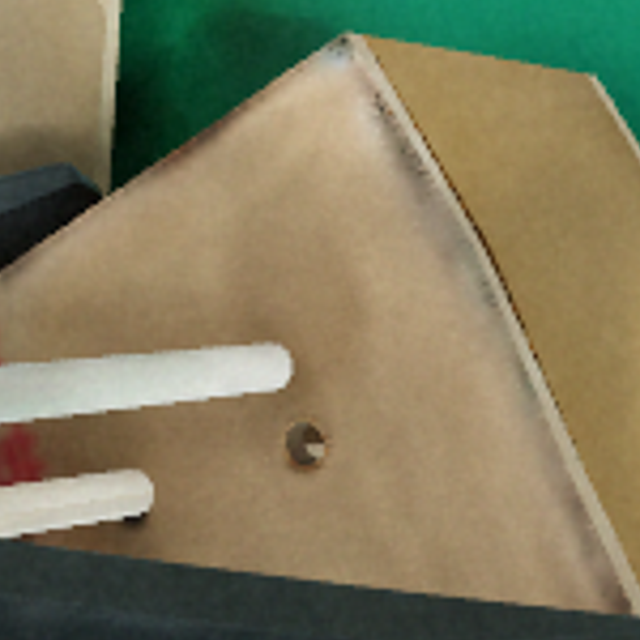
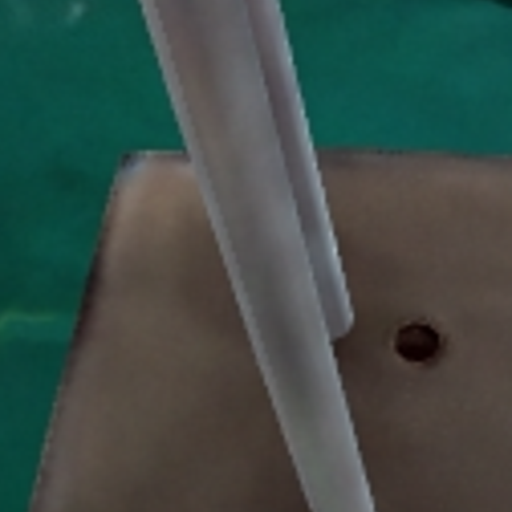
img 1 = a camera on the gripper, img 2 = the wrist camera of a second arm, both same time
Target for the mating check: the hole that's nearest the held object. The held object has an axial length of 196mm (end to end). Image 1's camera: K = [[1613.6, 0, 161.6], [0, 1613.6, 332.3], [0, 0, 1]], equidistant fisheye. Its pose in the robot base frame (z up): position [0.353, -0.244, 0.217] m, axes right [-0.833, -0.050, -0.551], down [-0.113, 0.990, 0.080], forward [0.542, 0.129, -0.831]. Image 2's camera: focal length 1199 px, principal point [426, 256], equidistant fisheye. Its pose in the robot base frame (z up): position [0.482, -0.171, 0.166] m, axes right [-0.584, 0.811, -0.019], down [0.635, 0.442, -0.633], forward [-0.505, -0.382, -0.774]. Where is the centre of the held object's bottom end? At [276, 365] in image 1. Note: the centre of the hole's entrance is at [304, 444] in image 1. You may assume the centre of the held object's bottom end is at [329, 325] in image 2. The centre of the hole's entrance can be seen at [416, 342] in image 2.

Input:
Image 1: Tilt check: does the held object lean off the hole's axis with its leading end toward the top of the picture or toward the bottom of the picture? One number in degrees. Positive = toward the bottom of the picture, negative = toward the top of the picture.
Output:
3
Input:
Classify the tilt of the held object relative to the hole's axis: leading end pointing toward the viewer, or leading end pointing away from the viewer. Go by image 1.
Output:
toward
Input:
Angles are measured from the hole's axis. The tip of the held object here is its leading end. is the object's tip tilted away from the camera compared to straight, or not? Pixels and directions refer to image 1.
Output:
no
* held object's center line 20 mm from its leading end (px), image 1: [159, 378]
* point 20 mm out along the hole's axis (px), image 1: [202, 473]
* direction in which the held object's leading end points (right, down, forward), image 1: [0.60, -0.04, 0.80]
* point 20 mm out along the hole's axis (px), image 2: [410, 202]
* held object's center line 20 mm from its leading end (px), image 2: [293, 191]
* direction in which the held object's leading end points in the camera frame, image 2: [0.08, 0.60, 0.79]
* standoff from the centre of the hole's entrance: 1 mm
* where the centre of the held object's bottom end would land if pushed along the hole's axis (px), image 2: [329, 328]
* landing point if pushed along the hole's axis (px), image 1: [279, 365]
